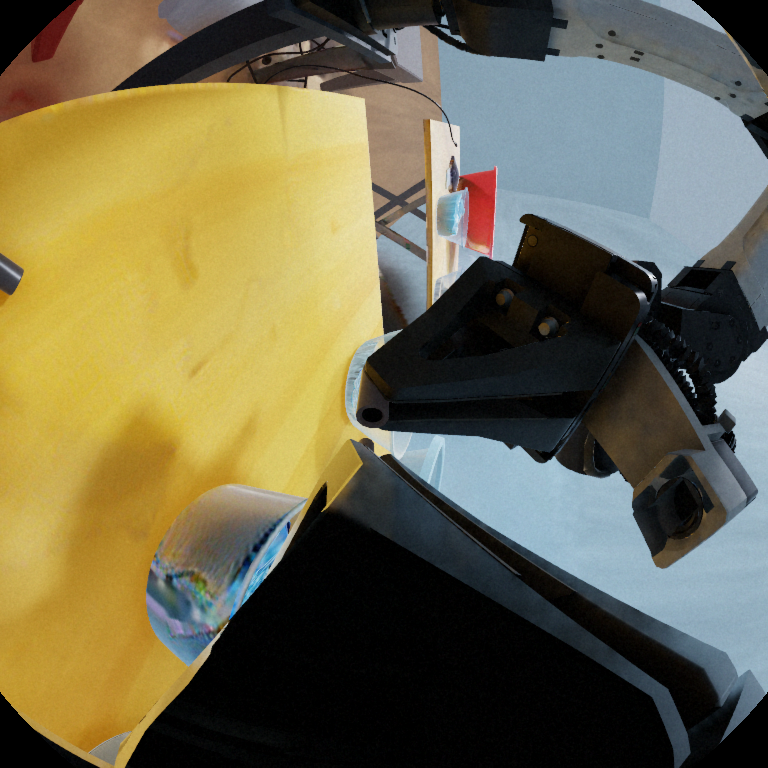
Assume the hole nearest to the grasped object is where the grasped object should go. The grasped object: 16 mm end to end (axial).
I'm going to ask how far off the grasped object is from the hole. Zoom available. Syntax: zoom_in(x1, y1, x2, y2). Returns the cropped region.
zoom_in(320, 390, 420, 490)
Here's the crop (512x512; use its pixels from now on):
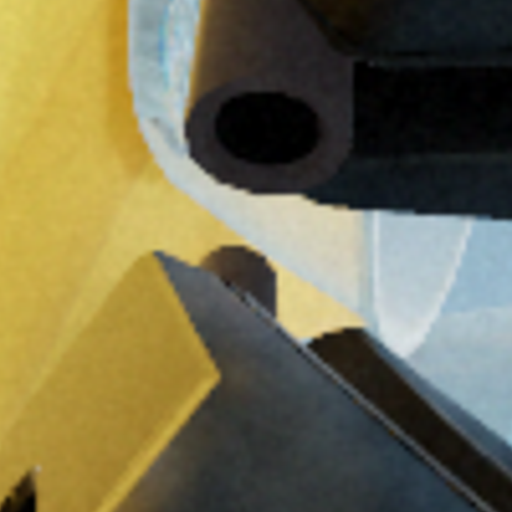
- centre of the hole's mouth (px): (266, 137)
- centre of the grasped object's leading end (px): (235, 282)
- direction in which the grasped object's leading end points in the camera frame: [0.01, -0.31, 0.95]
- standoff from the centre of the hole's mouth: 2.1 mm
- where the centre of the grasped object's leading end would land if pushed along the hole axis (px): (237, 253)

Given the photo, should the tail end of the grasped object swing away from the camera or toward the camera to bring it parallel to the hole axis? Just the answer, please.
away

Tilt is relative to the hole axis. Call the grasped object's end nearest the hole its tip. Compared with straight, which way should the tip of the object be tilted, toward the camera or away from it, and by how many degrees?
Toward the camera, 20°

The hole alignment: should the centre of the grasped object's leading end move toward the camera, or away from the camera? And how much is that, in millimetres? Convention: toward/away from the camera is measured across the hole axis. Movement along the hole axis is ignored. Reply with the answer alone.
9.0 mm toward

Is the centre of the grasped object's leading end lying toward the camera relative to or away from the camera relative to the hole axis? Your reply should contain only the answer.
away
